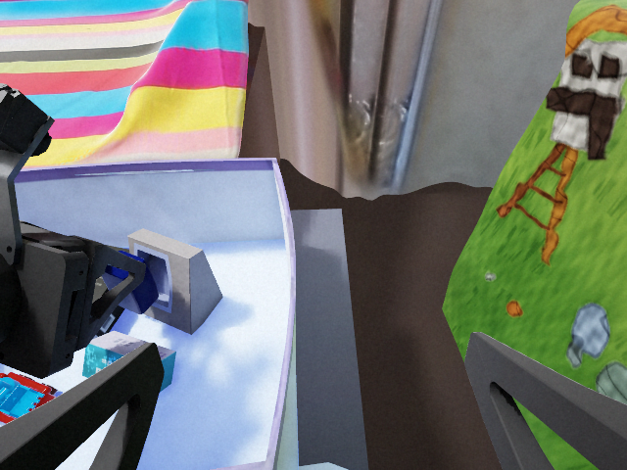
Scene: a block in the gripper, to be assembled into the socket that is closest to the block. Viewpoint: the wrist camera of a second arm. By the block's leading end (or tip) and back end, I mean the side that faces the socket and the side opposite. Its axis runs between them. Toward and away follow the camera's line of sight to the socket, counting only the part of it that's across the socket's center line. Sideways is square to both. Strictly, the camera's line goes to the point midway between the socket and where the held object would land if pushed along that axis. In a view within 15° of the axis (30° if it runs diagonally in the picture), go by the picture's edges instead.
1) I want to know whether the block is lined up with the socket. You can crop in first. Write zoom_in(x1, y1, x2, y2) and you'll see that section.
zoom_in(50, 170, 220, 340)
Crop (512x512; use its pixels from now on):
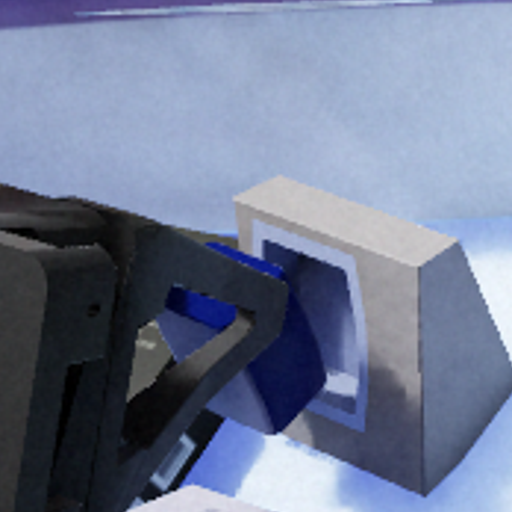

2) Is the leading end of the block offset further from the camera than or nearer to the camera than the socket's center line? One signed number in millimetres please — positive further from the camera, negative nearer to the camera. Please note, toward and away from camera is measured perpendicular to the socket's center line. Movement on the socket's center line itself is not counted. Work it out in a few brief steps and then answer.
Leading end at x=273, y=311, socket at x=310, y=329
Gap along the axis ≈ 9.4 mm
Pushed straight in, it lands at x=298, y=296
Its miss has a component of 10.4 px nearer to the camera
Scale that way ≈ 2.1 px/mm
Offset = 10.4 / 2.1 = 5.0 mm
Answer: -5.0

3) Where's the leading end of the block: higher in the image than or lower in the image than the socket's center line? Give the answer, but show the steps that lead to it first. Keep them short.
Leading end at x=273, y=311, socket at x=310, y=329
Gap along the axis ≈ 9.4 mm
Pushed straight in, it lands at x=298, y=296
Its miss has a component of 34.3 px toward the top of the picture
Scale that way ≈ 3.38 px/mm
Offset = 34.3 / 3.38 = 10.1 mm
Answer: higher

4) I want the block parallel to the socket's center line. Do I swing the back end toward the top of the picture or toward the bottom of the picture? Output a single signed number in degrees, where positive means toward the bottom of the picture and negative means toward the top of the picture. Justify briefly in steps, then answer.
Leading end at x=273, y=311
10 mm back along its center line: x=248, y=336
If it were straight, that would be at x=245, y=328
The difference has a component of 7.9 px toward the bottom of the picture
At about 3.61 px/mm, that's 7.9 / 3.61 = 2.2 mm
Its back end leans asin(2.2 / 10) = 13° that way, so its leading end points toward the top of the picture
Answer: -13

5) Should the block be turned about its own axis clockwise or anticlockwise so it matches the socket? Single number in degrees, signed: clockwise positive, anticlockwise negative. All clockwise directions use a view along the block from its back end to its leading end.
-2

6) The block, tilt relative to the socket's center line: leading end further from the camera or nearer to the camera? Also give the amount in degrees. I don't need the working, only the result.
11° nearer

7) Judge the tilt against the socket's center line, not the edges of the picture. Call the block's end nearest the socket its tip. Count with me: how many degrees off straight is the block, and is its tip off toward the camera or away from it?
11 degrees, toward the camera.

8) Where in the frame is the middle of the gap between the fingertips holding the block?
x=230, y=292

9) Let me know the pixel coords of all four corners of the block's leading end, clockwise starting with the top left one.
x=204, y=235, x=293, y=270, x=335, y=380, x=256, y=347

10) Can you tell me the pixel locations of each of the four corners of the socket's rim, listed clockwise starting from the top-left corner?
x=256, y=235, x=352, y=272, x=361, y=418, x=271, y=380

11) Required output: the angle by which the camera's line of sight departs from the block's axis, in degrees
67

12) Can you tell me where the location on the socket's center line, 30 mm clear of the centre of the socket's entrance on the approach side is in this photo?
x=227, y=383

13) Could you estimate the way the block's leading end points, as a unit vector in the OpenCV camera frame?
[0.36, -0.62, 0.70]

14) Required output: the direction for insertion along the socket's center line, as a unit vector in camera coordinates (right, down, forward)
[0.35, -0.38, 0.86]
